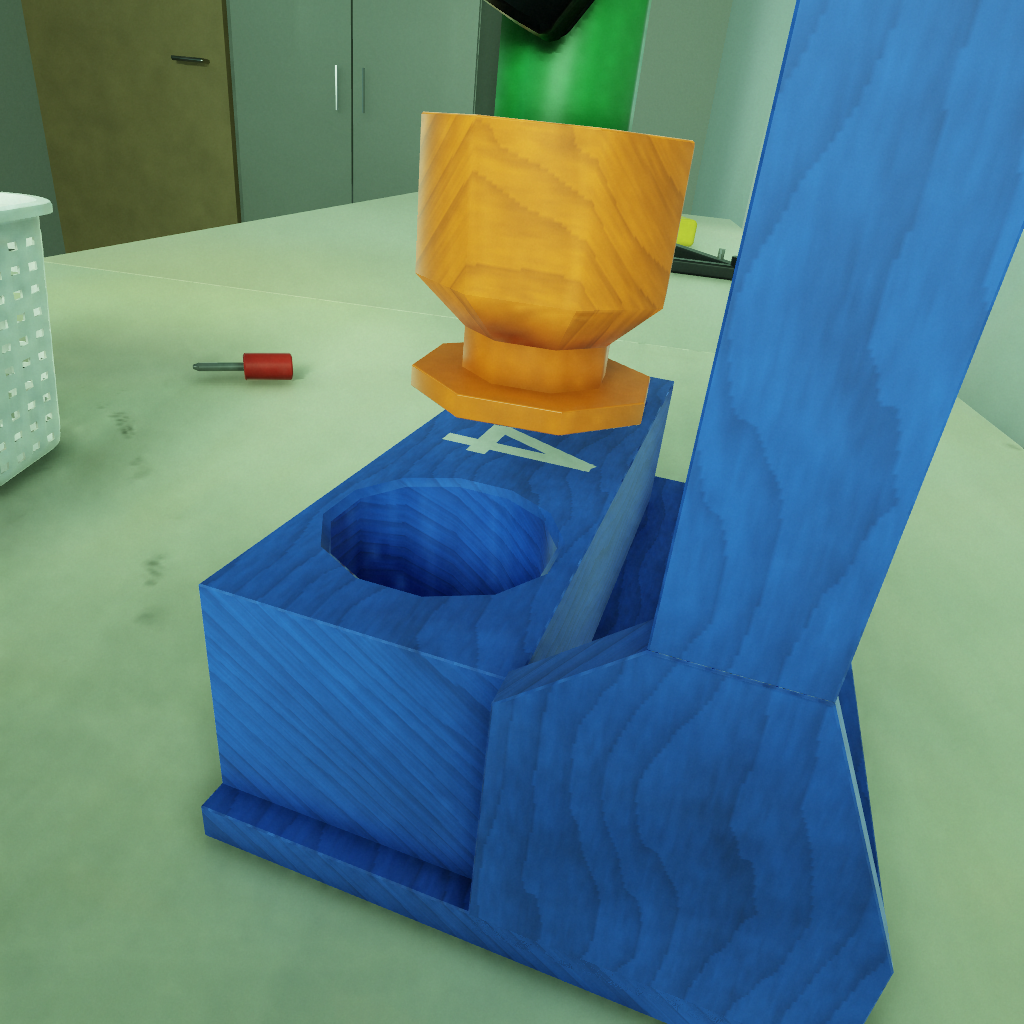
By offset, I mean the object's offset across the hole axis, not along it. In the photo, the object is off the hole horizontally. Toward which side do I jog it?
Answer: The left side
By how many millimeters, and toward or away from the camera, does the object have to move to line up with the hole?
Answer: 0.9 mm away from the camera.
